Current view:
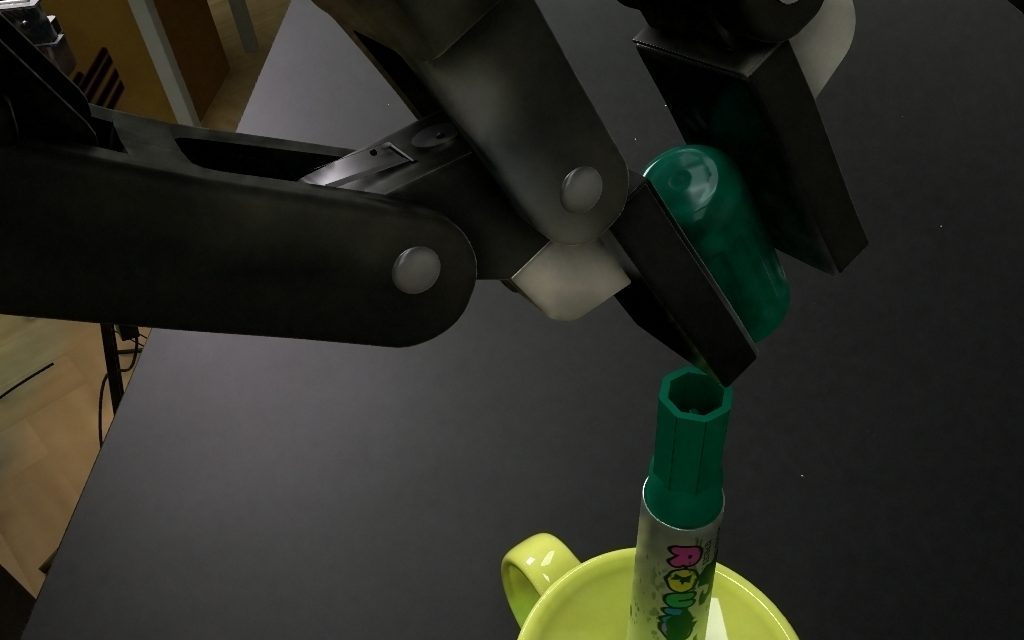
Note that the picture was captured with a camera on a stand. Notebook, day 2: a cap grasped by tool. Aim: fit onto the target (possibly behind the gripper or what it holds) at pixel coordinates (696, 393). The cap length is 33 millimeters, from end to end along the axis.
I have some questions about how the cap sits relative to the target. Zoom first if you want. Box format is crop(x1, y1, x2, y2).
crop(480, 120, 980, 620)
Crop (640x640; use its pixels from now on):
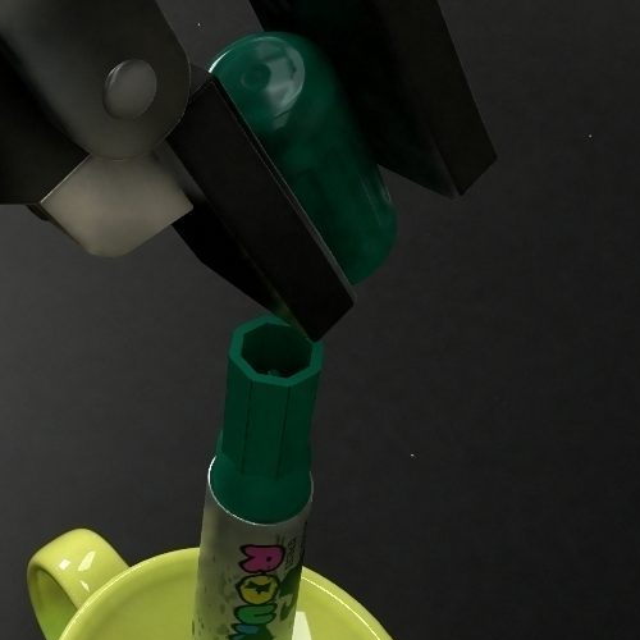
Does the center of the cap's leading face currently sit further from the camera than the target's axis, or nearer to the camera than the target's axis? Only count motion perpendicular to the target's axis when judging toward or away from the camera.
Further
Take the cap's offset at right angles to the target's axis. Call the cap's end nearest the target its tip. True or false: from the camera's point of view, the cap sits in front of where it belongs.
False
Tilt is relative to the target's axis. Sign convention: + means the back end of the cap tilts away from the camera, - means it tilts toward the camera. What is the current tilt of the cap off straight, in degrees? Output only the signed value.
-22
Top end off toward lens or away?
toward
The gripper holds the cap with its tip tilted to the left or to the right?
The tip is tilted to the right.
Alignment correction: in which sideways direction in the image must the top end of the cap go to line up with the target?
Right
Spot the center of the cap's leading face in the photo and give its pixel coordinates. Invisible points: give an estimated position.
(325, 232)
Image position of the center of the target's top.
(276, 349)
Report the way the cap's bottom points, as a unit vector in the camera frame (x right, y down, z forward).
[0.44, 0.44, 0.78]
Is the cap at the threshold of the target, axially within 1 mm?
No
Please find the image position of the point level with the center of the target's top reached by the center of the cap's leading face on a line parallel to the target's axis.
(310, 331)
